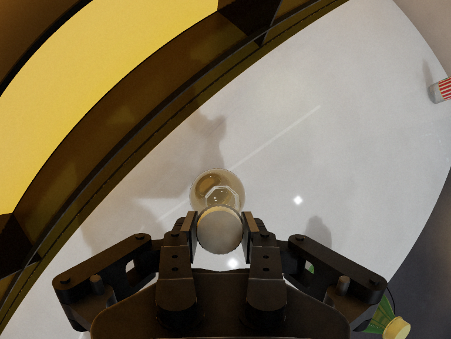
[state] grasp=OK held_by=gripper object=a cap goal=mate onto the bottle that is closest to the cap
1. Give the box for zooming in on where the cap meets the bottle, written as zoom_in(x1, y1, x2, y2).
zoom_in(140, 160, 270, 290)
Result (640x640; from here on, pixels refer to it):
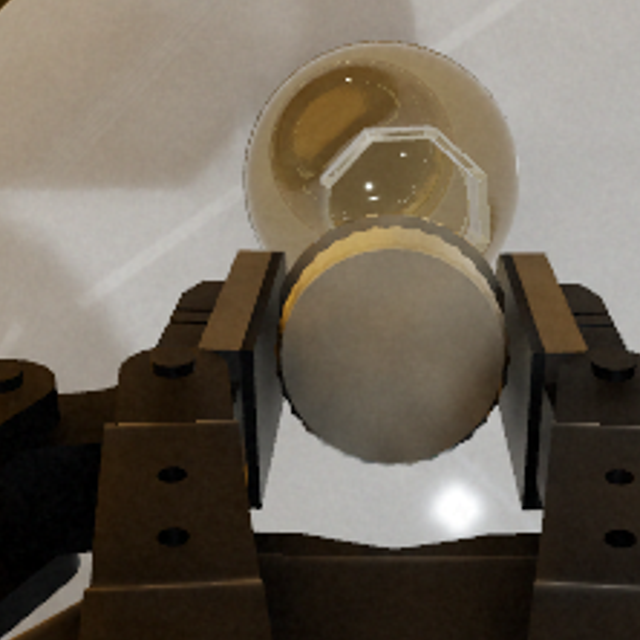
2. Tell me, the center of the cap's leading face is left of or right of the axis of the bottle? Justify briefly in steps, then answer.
Leading end at [391, 329], bottle at [406, 213]
Gap along the axis ≈ 9.3 mm
Pushed straight on, it lands at [387, 316]
Its miss has a component of 19.3 px left
Scale that way ≈ 6.75 px/mm
Offset = 19.3 / 6.75 = 2.9 mm
Answer: Left
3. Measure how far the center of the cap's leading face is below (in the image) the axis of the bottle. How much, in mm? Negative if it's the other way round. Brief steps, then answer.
Leading end at [391, 329], bottle at [406, 213]
Gap along the axis ≈ 9.3 mm
Pushed straight on, it lands at [387, 316]
Its miss has a component of 102.6 px down in the image
Scale that way ≈ 6.66 px/mm
Offset = 102.6 / 6.66 = 15.4 mm
Answer: +15.4
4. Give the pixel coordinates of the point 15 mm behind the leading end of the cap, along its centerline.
[392, 356]
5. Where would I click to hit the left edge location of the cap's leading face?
[274, 329]
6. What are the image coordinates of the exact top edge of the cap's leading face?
[391, 213]
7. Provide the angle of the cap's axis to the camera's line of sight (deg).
13°
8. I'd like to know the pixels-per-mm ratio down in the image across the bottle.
6.7
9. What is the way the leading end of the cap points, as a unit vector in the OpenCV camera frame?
[-0.03, 0.04, 1.00]
